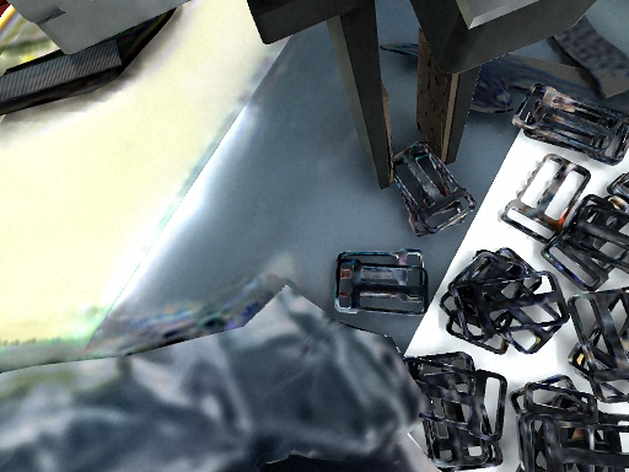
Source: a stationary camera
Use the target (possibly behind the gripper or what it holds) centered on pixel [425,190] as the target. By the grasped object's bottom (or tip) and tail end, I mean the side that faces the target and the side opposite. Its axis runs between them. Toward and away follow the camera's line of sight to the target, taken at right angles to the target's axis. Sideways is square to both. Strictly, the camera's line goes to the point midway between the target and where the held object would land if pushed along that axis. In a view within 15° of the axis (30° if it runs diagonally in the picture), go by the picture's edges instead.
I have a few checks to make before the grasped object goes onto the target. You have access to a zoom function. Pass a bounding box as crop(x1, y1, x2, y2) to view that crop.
crop(380, 120, 520, 260)
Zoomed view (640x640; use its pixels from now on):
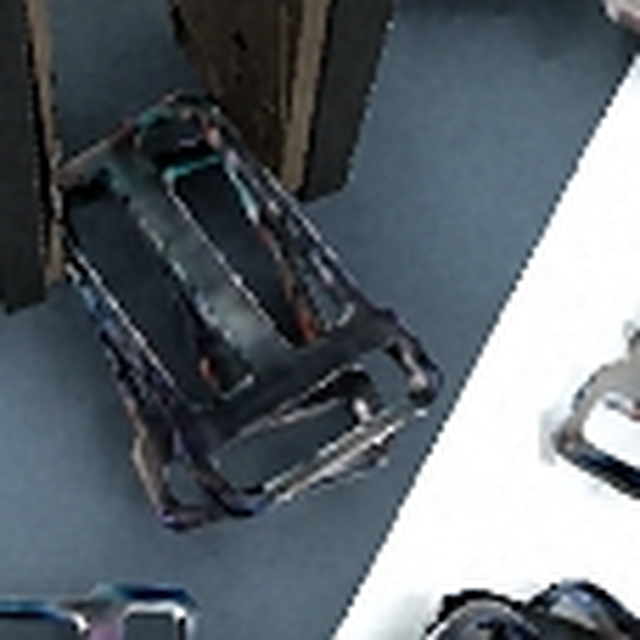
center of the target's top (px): (209,320)
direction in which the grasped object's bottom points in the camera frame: [0.16, 0.17, 0.97]
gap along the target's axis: 5.5 mm
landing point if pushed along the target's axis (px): (207,324)
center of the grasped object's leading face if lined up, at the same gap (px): (218,296)
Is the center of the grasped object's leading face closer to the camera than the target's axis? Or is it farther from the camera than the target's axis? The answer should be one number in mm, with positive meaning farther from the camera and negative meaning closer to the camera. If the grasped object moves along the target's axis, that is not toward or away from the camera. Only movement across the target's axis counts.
-0.4
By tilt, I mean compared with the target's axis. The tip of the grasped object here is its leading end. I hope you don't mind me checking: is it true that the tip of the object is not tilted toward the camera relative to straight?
Yes
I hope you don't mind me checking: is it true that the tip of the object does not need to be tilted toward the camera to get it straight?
No
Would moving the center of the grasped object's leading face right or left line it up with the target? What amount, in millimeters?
0.1 mm right
